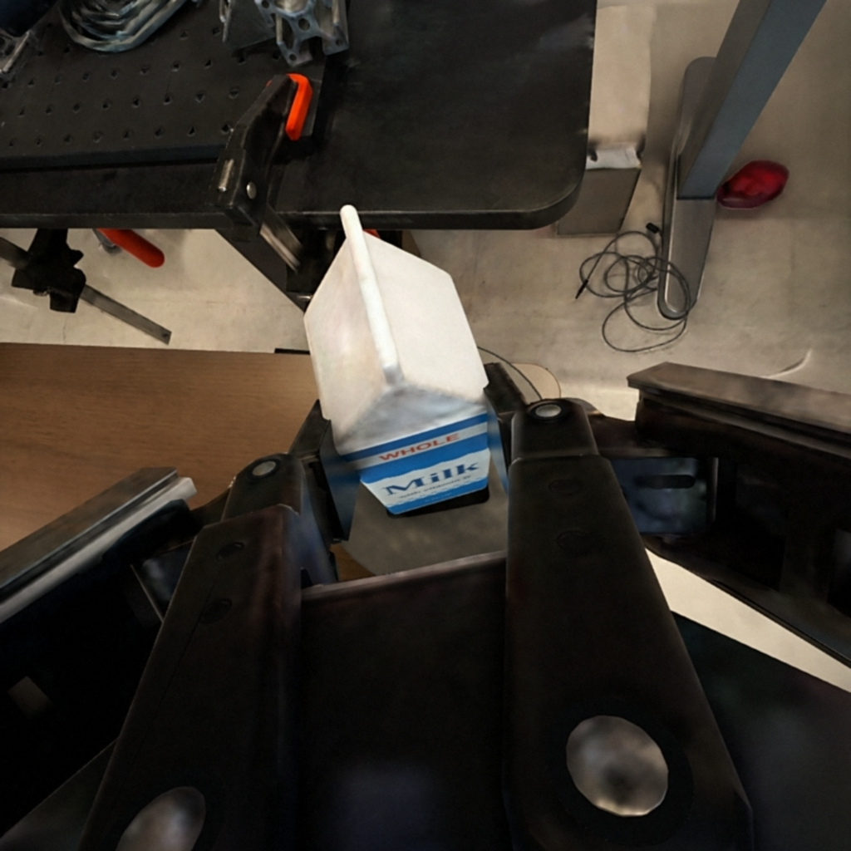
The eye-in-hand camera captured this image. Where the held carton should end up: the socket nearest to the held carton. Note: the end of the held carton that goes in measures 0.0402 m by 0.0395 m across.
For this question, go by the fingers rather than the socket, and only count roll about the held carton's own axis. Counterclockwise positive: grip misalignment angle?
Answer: +5°

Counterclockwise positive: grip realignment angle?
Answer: -5°

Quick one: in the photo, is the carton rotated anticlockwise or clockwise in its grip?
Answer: It's rotated anticlockwise in its grip.

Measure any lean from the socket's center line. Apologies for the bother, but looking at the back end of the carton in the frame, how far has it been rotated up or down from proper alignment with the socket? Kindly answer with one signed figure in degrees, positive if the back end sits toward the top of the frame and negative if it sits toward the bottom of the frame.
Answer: +10°

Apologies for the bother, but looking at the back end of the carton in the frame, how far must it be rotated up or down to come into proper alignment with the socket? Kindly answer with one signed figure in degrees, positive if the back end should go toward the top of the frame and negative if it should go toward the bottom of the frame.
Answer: -10°

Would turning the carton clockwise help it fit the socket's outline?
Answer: Yes.

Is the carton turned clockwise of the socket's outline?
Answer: No.

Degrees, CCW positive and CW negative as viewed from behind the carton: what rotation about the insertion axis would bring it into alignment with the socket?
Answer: -7°

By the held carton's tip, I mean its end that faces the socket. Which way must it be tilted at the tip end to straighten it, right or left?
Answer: right
